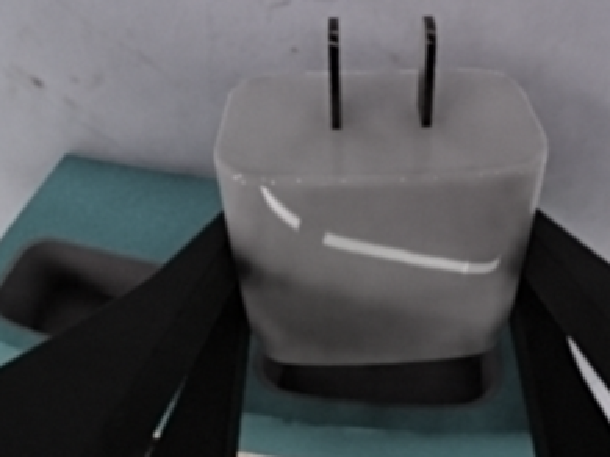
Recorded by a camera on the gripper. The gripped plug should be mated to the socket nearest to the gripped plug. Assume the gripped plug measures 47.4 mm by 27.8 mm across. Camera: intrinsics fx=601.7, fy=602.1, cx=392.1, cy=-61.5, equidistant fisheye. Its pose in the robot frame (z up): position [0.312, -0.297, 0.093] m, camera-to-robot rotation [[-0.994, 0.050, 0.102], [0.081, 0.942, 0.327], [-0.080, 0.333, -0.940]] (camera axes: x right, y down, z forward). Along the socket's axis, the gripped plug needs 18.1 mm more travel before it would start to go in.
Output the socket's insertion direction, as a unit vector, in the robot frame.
[0.09, 1.00, 0.00]
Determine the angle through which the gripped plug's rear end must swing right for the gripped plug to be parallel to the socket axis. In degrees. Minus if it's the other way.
-1.0
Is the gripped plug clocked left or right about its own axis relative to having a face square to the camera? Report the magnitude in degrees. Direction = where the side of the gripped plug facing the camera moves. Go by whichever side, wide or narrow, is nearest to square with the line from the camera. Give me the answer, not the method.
right, 4.1 degrees
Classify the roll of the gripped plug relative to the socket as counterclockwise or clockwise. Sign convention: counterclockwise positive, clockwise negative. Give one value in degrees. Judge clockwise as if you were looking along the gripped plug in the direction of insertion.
8.8
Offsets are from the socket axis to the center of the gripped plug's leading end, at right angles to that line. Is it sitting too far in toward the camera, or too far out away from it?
Too far in toward the camera
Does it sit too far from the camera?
No.
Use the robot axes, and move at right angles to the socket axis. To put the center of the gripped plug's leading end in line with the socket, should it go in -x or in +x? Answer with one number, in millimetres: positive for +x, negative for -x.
0.1
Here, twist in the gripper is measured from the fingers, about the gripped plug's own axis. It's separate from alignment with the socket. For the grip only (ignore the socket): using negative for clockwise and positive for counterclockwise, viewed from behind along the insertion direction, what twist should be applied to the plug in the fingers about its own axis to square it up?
-1.7°
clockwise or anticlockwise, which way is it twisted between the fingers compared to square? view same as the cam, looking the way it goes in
anticlockwise
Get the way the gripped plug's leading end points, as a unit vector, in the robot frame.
[0.10, 0.99, 0.01]
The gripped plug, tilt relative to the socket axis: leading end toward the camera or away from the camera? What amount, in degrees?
toward, 0.6 degrees
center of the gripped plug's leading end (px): [378, 310]
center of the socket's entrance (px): [379, 345]
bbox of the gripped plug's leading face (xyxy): [252, 253, 510, 367]
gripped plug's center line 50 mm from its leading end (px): [380, 109]
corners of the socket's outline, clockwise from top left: [282, 285], [489, 298], [495, 405], [254, 387]
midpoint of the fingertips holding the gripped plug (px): [377, 225]
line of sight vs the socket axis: 31.8 degrees
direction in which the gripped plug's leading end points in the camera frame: [-0.02, 0.95, 0.32]
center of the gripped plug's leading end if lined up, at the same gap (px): [378, 300]
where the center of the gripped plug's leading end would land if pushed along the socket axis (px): [379, 355]
